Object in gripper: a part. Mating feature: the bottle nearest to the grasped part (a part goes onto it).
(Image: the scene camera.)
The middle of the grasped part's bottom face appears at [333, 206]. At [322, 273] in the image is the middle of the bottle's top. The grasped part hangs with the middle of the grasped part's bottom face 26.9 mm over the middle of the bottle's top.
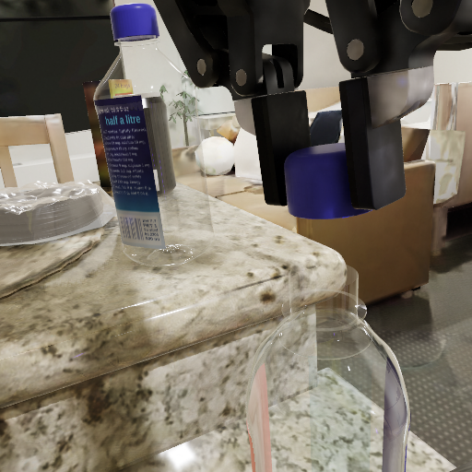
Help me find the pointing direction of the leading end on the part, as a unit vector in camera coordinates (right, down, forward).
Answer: [0.14, 0.95, 0.29]
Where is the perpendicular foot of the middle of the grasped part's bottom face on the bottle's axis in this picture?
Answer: [321, 203]
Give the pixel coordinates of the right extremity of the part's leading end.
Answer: [381, 202]
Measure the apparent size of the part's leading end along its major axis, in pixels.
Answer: 94 px
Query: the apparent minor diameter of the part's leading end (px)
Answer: 23 px
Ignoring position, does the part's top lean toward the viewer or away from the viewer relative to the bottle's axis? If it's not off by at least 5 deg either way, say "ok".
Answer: ok
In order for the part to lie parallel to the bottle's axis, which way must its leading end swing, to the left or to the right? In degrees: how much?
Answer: Left, 3.9 deg
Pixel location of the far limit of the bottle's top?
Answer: [323, 260]
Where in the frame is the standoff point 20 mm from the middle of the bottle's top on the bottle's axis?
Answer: [321, 222]
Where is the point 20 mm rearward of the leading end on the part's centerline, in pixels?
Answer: [328, 148]
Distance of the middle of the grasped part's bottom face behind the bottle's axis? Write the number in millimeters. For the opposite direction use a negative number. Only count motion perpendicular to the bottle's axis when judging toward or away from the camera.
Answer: -4
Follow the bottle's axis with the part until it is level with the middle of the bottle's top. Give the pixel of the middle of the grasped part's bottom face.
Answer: [334, 278]
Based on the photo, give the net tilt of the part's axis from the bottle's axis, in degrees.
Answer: 4.0 deg
